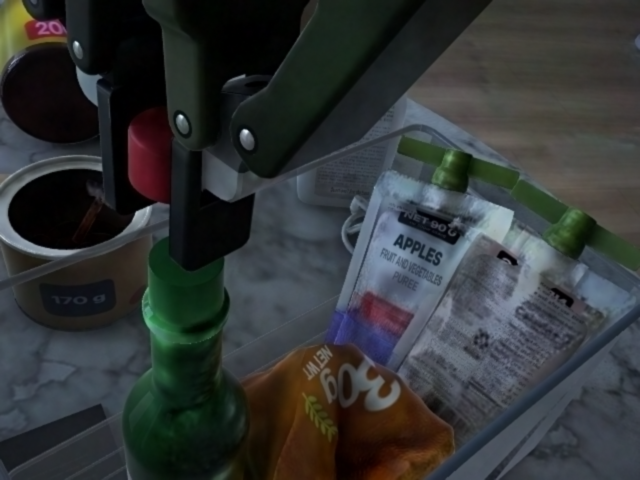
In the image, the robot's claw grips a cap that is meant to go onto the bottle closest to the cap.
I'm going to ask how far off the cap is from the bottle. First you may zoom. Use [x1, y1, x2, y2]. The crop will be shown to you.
[50, 60, 290, 300]
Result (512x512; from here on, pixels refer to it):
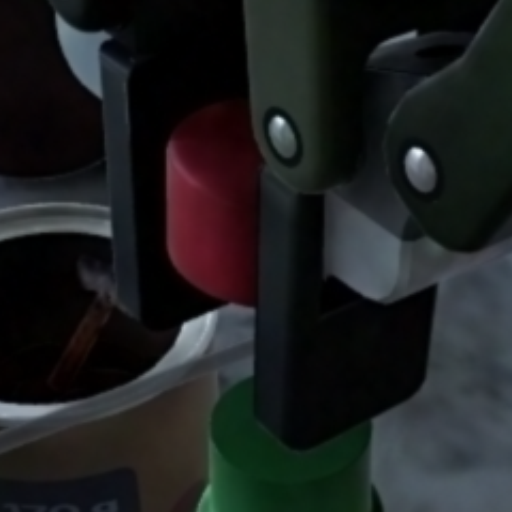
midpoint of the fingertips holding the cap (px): (270, 349)
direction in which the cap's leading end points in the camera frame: [-0.19, 0.75, 0.63]
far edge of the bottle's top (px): (291, 367)
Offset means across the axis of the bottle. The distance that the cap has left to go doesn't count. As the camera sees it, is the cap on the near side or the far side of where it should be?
the far side
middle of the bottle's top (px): (291, 423)
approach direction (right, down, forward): [-0.14, 0.72, 0.68]
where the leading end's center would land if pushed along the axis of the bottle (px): (274, 411)
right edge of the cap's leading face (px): (375, 255)
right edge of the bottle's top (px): (373, 422)
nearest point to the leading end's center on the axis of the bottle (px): (292, 261)
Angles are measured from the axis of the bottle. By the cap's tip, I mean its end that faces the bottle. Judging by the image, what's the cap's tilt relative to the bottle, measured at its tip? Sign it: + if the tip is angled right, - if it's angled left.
-3°
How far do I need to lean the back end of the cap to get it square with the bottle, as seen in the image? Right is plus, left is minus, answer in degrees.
-3°
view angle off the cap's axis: 55°
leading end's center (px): (273, 249)
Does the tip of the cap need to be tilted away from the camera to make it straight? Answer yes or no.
yes
